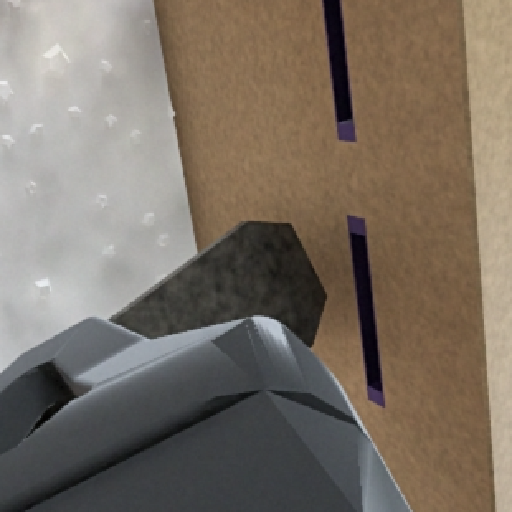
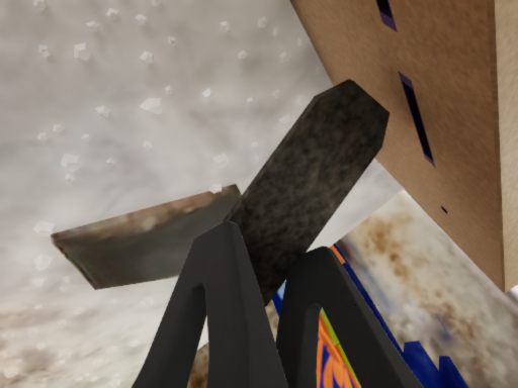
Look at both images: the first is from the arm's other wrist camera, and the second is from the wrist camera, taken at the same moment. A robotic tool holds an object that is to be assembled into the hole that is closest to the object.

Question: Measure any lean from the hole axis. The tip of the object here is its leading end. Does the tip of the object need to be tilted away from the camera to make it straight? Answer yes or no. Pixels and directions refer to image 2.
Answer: yes
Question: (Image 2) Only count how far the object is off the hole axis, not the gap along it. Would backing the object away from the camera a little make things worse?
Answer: No
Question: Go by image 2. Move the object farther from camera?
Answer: Yes
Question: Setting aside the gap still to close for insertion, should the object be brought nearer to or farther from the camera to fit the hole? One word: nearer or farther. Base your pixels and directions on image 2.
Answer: farther
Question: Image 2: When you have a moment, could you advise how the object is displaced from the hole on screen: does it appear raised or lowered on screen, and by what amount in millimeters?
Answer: Raised, 13.1 mm
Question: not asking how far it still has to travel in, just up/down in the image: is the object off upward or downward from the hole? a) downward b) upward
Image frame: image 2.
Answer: b
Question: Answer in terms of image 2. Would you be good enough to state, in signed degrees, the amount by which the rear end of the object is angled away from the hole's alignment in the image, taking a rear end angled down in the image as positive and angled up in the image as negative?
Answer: +17.2°
